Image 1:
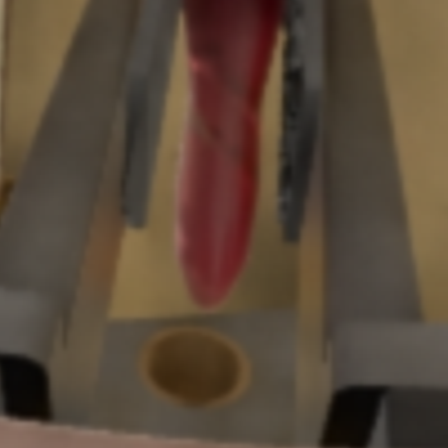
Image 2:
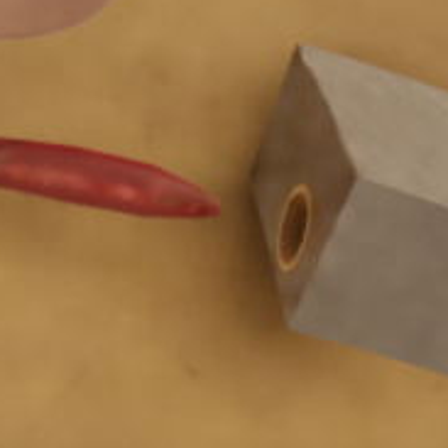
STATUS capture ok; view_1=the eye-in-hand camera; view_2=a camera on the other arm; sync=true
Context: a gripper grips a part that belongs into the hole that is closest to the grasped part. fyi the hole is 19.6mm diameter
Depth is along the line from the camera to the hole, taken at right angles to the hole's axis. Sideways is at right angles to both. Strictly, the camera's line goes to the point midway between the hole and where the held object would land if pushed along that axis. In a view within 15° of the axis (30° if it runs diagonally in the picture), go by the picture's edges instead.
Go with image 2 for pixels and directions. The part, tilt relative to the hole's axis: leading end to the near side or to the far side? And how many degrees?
far side, 10°

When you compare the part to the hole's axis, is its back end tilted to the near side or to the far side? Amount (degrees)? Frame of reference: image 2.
near side, 10°

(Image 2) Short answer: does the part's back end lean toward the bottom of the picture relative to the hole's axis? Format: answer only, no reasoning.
no

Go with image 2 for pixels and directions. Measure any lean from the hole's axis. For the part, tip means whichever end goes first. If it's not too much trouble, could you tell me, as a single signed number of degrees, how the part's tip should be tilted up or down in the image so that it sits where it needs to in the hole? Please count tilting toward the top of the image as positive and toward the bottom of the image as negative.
+3°

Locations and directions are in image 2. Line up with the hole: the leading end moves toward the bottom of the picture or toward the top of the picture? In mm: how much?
0 mm
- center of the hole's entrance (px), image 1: (194,366)
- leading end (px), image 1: (207,303)
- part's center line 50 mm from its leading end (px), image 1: (223,118)
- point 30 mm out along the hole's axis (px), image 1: (214,259)
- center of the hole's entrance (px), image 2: (293,227)
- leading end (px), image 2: (216,208)
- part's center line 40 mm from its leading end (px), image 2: (45,170)
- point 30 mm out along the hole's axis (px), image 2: (165,199)
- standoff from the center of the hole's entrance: 18 mm
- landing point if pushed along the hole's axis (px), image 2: (293,227)
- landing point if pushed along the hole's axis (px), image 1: (195,366)
